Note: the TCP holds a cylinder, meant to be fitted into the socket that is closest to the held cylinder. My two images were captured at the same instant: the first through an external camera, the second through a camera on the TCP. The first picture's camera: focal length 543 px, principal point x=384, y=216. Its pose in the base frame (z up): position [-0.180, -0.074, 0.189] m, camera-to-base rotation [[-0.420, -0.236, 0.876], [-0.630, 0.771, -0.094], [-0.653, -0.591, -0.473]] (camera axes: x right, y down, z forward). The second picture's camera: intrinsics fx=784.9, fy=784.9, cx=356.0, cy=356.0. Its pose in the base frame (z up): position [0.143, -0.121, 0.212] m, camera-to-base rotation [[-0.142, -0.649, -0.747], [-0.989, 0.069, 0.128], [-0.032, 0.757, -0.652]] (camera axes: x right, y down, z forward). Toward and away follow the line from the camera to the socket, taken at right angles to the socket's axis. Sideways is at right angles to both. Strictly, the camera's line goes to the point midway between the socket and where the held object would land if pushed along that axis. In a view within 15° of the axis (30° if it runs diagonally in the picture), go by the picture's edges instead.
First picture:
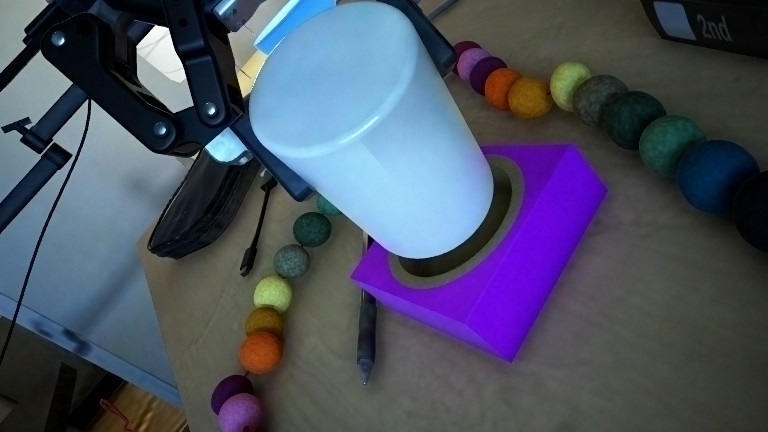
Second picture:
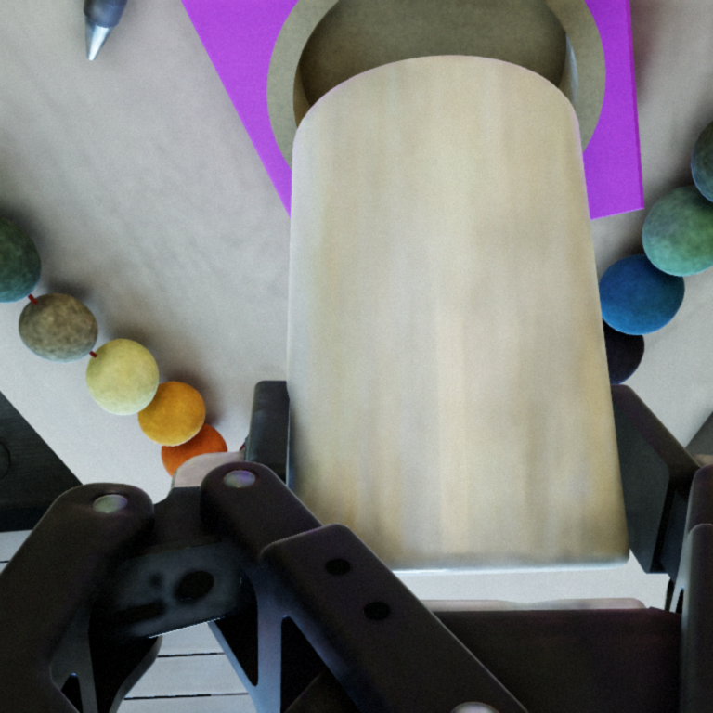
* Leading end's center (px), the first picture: x=429, y=198
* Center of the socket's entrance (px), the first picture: x=450, y=217
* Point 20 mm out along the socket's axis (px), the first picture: x=425, y=192
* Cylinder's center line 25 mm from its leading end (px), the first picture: x=407, y=171
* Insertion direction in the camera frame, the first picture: [0.65, 0.59, 0.47]
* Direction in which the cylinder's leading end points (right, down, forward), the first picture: [0.44, 0.44, 0.78]
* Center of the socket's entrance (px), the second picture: x=433, y=107
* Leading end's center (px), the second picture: x=433, y=143
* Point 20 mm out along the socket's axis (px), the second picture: x=436, y=156
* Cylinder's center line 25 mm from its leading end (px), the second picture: x=439, y=244
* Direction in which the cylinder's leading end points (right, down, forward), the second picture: [-0.02, -0.95, 0.30]
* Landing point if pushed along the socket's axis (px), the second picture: x=431, y=104
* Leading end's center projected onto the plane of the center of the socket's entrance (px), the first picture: x=449, y=218
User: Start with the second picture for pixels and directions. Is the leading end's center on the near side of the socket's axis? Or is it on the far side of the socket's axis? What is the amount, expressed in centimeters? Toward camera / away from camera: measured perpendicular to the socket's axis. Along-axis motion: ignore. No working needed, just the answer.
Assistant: 0.09 cm to the near side
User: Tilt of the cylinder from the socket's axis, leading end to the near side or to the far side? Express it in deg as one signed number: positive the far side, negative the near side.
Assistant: -23
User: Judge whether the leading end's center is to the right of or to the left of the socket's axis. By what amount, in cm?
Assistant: 0.05 cm left
